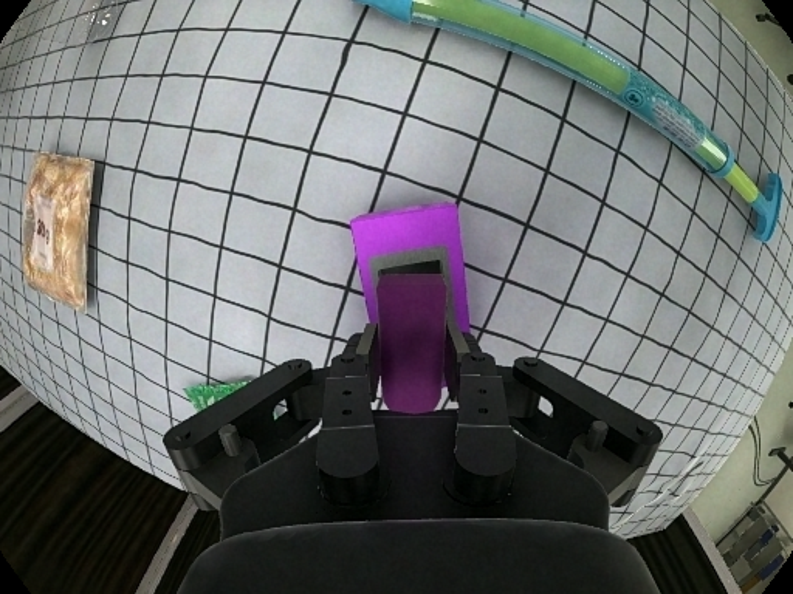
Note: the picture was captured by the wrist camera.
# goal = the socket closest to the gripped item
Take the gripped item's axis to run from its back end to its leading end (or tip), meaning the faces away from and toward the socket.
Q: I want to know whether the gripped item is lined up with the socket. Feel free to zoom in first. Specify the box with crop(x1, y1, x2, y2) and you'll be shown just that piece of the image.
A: crop(260, 210, 490, 440)
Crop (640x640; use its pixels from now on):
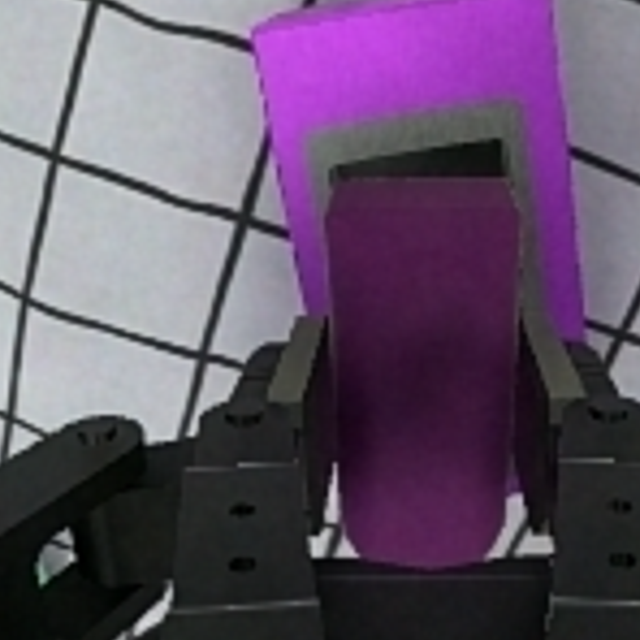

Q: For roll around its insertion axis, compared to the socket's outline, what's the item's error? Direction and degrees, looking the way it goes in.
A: Clockwise 8°

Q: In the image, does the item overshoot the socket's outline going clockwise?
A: Yes.

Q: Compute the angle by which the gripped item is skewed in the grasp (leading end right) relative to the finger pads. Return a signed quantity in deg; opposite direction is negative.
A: 0

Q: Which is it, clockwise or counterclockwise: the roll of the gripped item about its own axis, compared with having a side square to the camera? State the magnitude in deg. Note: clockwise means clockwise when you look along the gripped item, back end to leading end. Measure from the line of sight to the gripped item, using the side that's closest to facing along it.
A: Clockwise, 1°

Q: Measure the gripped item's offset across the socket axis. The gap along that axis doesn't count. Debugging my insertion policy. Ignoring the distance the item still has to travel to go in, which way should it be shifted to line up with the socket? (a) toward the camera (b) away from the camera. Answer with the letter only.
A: a

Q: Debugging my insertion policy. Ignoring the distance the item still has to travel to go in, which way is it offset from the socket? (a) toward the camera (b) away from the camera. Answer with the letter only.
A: b

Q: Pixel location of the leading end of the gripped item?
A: x=421, y=339

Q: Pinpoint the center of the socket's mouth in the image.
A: x=441, y=314

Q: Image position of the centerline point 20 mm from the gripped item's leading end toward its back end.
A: x=422, y=392

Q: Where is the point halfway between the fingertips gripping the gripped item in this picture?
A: x=423, y=381

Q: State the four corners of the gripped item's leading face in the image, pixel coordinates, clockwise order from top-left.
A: x=331, y=177, x=510, y=176, x=497, y=477, x=343, y=477

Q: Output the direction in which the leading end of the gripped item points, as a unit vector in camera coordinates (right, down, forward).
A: [0.03, -0.34, 0.94]

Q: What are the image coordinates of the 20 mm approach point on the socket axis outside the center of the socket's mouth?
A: x=445, y=360

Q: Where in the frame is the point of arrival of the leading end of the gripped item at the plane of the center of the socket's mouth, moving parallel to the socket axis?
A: x=420, y=324

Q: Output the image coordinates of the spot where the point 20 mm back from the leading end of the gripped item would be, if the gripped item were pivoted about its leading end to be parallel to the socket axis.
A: x=423, y=390

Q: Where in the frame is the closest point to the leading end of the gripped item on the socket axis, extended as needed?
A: x=442, y=328
